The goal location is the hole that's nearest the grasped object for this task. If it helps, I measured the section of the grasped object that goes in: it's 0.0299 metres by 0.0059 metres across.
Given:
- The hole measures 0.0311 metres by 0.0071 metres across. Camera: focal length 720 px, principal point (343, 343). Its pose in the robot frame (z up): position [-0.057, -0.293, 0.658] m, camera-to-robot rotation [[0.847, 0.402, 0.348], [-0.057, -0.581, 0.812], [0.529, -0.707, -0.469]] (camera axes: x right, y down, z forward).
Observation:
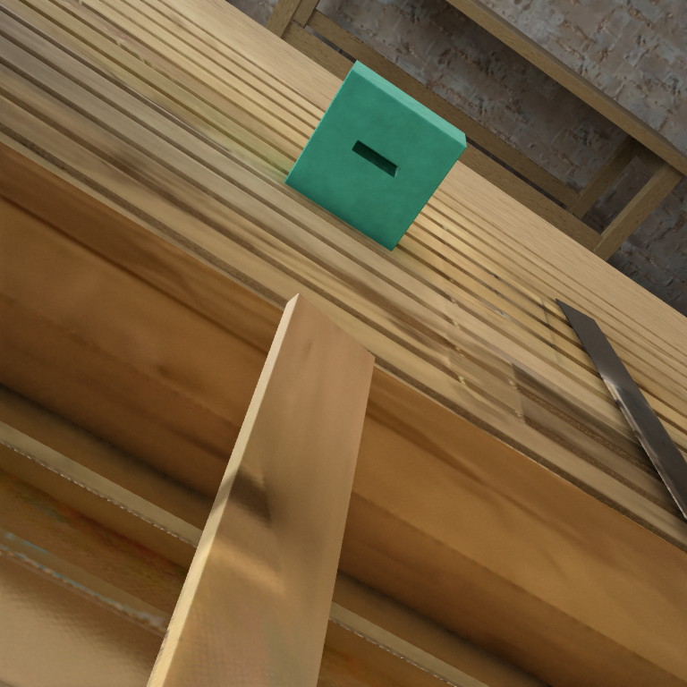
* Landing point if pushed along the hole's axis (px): (385, 128)
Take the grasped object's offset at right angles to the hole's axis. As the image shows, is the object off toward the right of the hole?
Yes
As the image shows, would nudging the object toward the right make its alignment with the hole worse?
Yes
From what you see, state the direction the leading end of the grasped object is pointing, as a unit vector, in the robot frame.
[0.15, 0.98, 0.15]
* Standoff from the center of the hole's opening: 251.2 mm
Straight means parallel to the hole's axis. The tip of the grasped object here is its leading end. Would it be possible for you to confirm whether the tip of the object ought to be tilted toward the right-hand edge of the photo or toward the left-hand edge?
It ought to be tilted toward the left-hand edge.
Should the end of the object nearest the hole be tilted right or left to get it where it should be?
left
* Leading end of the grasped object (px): (331, 330)
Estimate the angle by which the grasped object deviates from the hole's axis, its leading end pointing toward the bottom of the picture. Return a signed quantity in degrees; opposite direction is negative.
-9
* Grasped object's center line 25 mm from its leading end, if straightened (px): (319, 376)
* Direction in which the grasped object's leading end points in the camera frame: [0.15, -0.62, 0.77]
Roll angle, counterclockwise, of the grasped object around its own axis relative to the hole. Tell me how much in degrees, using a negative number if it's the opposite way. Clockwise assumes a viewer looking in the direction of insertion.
-11
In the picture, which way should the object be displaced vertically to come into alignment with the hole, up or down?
Down
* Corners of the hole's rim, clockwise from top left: (357, 139), (401, 168), (394, 178), (351, 149)
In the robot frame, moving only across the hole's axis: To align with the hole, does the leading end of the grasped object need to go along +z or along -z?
-z
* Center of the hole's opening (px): (376, 159)
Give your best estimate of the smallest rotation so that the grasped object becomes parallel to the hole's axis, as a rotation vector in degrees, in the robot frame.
[-9, 2, -3]
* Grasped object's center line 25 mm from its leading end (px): (316, 388)
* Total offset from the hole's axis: 19.2 mm
